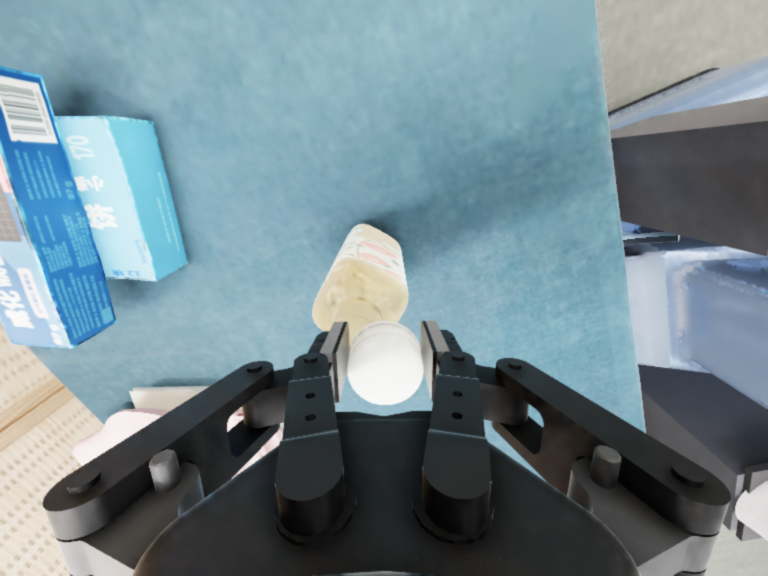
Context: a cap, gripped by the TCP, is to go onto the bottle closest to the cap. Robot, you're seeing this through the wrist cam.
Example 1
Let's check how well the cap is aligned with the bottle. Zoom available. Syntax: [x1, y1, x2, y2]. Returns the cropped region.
[280, 270, 460, 450]
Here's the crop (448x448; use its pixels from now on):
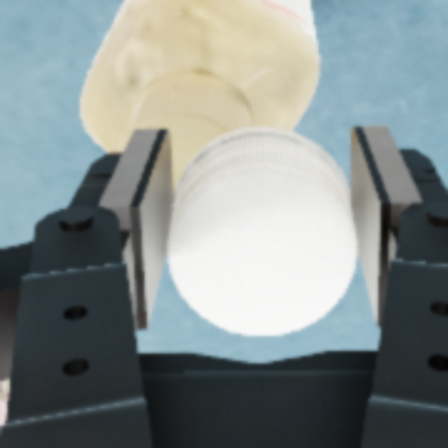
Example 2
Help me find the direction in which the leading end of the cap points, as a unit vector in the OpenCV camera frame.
[0.00, -0.25, 0.97]
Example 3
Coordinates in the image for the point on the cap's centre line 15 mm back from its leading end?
(262, 245)
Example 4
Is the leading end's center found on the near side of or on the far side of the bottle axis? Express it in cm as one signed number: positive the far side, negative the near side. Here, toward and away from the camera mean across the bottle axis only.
-0.18
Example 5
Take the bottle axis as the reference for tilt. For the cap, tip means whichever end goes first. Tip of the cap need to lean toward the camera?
Yes
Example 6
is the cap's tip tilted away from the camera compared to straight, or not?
yes
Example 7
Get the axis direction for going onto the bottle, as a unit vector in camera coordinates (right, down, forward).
[0.01, -0.37, 0.93]
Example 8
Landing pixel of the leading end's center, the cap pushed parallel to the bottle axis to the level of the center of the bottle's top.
(262, 173)
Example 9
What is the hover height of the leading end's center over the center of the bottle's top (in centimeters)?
1.47 cm
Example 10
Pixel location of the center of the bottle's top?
(183, 173)
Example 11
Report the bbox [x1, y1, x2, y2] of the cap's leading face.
[172, 125, 351, 289]
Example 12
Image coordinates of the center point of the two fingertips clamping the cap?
(260, 183)
